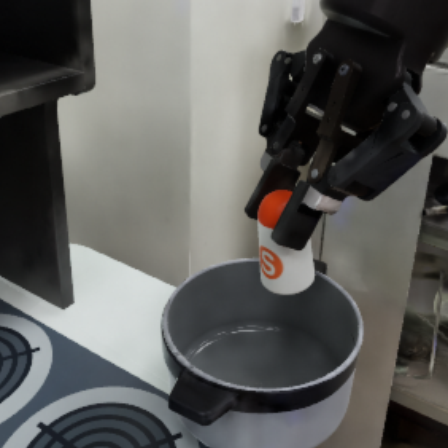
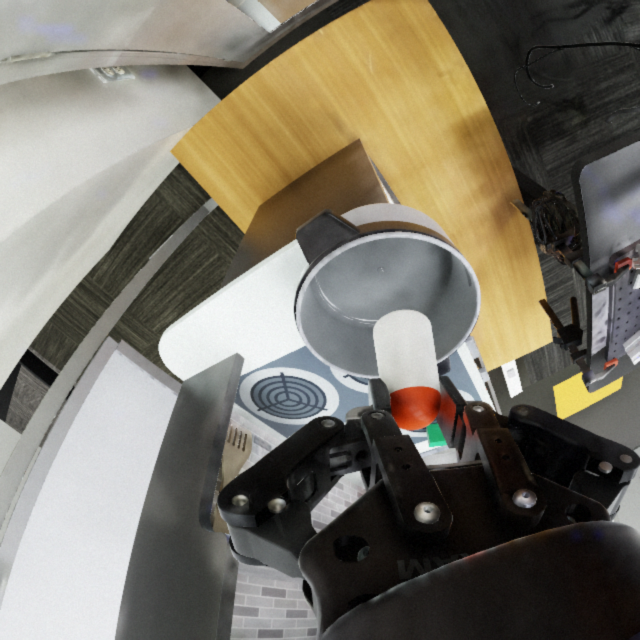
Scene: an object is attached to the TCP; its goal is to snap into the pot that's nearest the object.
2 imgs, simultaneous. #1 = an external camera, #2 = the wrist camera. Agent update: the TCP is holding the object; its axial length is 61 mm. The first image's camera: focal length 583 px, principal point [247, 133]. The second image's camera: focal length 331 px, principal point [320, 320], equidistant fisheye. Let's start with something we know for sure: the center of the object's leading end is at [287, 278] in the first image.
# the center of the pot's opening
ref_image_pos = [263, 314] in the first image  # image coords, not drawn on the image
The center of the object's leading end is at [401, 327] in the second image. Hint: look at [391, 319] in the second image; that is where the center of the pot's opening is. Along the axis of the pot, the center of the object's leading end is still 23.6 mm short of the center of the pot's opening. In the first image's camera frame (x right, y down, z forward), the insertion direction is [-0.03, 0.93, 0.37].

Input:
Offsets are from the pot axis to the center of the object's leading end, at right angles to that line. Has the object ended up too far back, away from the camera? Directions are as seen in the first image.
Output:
Yes
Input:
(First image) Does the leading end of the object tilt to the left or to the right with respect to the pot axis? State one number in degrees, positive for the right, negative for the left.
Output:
7
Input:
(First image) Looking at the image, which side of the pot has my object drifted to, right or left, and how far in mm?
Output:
Right, 14 mm
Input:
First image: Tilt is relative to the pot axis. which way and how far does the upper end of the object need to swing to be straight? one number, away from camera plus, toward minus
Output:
+4°
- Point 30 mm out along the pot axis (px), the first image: [264, 274]
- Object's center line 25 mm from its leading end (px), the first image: [284, 245]
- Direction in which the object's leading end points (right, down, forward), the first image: [0.10, 0.90, 0.42]
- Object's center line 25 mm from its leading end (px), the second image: [407, 363]
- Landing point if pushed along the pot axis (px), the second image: [395, 301]
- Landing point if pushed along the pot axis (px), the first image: [285, 309]
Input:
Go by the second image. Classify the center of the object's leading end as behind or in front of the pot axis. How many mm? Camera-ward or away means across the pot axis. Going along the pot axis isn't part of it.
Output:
14 mm in front
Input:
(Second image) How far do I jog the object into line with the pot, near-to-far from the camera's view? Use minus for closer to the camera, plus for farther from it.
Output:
+14 mm
